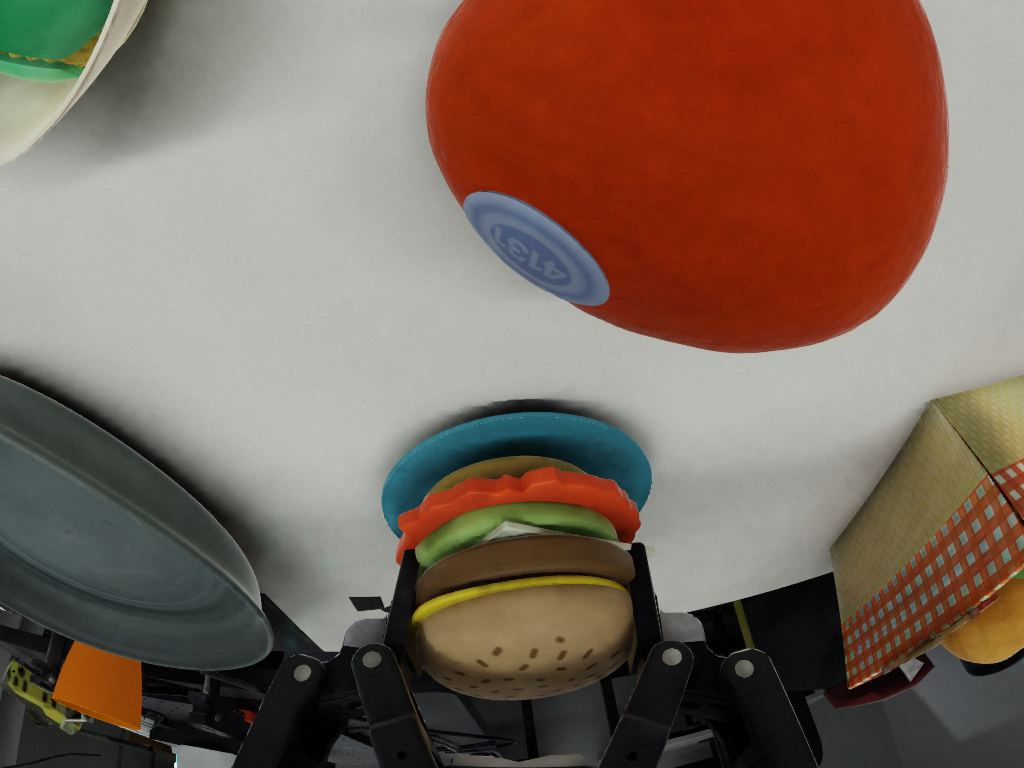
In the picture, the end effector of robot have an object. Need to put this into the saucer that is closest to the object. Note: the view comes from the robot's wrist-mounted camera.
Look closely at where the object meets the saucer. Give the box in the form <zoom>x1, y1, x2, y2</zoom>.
<zoom>280, 328, 720, 768</zoom>
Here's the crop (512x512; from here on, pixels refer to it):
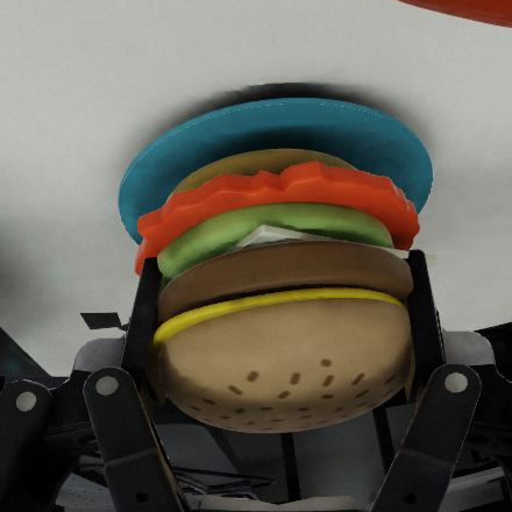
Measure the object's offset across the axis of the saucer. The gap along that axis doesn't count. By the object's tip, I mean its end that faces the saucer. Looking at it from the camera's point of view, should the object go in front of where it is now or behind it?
behind
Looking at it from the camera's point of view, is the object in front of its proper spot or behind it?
front
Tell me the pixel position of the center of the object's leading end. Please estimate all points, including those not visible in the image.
[267, 205]
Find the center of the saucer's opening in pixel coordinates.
[281, 209]
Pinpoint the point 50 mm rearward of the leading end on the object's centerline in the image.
[287, 366]
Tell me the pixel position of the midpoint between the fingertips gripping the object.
[284, 261]
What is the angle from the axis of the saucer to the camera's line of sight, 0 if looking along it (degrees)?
57 degrees
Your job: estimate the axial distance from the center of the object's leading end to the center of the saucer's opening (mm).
3.2 mm
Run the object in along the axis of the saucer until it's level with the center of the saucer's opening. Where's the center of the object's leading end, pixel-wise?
[266, 197]
